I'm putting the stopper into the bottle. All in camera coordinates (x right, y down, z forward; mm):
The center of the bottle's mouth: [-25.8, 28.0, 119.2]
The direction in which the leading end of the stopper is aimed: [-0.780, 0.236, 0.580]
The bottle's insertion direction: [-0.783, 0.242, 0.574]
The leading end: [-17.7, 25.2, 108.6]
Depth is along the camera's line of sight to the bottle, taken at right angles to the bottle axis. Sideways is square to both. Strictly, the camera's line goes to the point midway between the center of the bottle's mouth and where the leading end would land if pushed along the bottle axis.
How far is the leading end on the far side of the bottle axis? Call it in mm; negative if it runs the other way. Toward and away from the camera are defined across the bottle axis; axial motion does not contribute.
-3.7

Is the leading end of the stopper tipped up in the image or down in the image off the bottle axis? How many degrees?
0.4° up

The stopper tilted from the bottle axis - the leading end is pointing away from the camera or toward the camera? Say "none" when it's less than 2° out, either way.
none

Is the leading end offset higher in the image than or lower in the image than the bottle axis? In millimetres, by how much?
0.7 mm lower
